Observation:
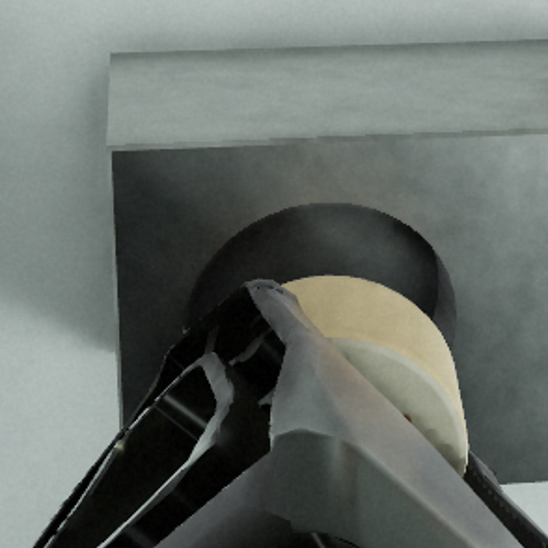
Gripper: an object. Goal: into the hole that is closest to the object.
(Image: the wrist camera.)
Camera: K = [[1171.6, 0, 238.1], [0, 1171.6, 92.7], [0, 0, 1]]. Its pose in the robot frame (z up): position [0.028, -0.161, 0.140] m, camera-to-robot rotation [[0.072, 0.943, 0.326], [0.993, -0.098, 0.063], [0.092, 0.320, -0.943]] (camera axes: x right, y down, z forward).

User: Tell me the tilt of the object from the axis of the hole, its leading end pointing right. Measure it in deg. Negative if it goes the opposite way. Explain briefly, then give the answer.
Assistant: Leading end at [332, 379]
10 mm back along its center line: [333, 438]
If it were straight, that would be at [350, 437]
The difference has a component of 16.7 px left
At about 10.61 px/mm, that's 16.7 / 10.61 = 1.6 mm
Its rear end leans asin(1.6 / 10) = 9° that way, so its leading end points right
Answer: 9

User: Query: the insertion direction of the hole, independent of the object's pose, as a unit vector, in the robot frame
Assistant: [0.00, 0.00, -1.00]

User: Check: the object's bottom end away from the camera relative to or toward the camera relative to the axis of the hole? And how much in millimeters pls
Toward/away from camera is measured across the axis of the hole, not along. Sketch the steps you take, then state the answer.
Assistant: Leading end at [332, 379], hole at [321, 329]
Gap along the axis ≈ 5.1 mm
Pushed straight in, it lands at [324, 352]
Its miss has a component of 23.6 px away from the camera
Scale that way ≈ 8.2 px/mm
Offset = 23.6 / 8.2 = 2.9 mm
Answer: away, 2.9 mm

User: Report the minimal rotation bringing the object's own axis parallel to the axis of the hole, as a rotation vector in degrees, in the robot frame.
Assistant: [-9, 0, 0]
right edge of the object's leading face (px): [451, 353]
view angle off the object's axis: 33°
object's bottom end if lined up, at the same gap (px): [329, 354]
